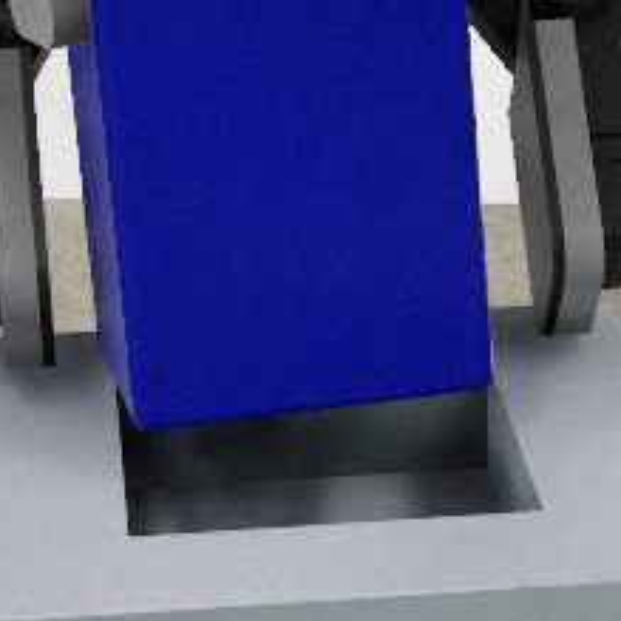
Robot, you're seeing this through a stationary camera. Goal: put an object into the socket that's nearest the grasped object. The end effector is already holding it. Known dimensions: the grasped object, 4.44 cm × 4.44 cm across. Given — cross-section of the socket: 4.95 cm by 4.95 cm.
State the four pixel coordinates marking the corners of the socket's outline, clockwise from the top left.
(113, 383), (488, 359), (545, 512), (126, 540)
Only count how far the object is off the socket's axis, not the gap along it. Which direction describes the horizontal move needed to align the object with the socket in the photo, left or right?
Right
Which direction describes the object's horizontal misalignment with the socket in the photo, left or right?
Left
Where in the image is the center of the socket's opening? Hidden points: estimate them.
(318, 444)
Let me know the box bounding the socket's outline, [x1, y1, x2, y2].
[113, 359, 545, 540]
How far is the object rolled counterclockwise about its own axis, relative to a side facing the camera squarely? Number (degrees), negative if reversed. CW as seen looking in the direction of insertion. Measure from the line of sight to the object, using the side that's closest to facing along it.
8
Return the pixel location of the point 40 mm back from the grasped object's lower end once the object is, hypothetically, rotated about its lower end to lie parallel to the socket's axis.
(276, 65)
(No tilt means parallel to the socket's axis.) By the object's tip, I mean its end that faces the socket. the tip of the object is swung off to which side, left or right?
right
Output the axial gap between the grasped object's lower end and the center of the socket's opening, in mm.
5.1 mm
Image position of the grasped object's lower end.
(289, 369)
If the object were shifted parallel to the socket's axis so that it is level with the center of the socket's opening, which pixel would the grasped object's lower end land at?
(290, 406)
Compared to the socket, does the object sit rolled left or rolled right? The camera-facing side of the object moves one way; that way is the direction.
right
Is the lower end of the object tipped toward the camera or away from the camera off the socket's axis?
toward
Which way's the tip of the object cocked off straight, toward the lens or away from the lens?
Toward
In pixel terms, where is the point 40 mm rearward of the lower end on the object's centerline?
(261, 57)
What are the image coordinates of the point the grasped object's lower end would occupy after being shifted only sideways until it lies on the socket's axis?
(317, 407)
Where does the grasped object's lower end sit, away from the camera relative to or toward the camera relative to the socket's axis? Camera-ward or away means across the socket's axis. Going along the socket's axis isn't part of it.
away
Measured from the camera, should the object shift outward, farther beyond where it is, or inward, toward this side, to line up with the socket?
Inward
